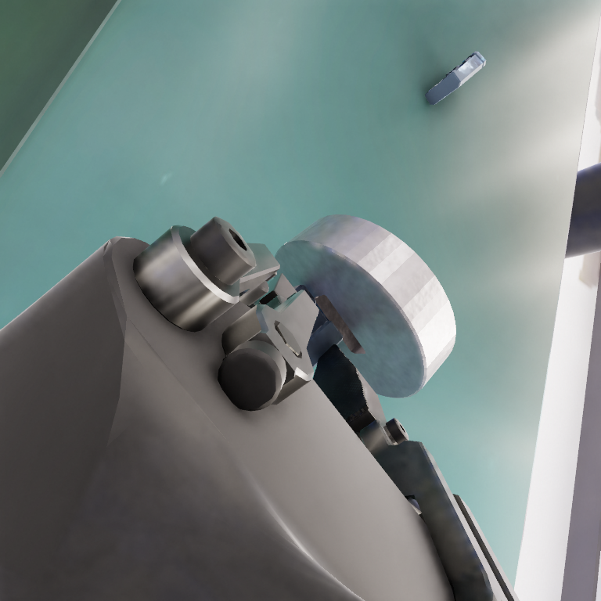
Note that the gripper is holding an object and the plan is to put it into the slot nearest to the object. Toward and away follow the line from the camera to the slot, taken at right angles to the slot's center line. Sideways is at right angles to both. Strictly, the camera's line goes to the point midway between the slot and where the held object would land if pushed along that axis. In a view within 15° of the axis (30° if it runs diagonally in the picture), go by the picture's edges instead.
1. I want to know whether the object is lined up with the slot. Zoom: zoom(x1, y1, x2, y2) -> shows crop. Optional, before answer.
zoom(230, 250, 380, 400)
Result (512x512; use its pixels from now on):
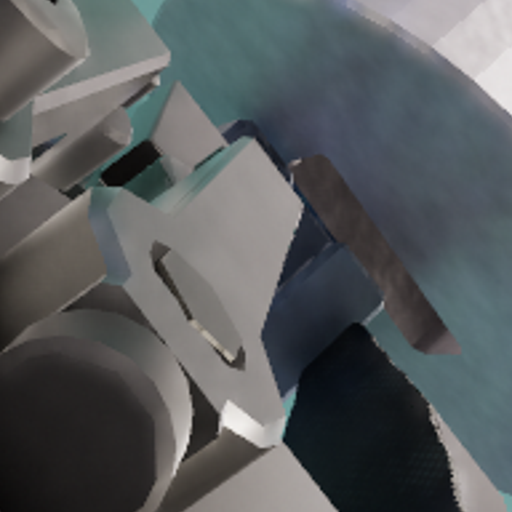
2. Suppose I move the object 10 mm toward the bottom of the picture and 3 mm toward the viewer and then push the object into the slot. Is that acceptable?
No. Tilt the object's tail end 7.0° toward the viewer, pivoting on its leading end. Then make that move, and push it straight in.
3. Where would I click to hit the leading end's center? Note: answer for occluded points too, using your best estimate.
(306, 210)
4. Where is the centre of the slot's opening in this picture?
(372, 257)
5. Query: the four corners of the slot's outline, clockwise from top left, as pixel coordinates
(282, 164), (324, 152), (465, 353), (416, 354)
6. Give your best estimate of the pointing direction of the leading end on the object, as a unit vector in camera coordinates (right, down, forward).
[0.72, -0.62, 0.31]
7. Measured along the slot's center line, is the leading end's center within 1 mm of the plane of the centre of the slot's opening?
Yes
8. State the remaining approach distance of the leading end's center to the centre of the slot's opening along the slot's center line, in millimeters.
1 mm
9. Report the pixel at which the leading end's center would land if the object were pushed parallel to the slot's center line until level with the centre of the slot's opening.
(311, 206)
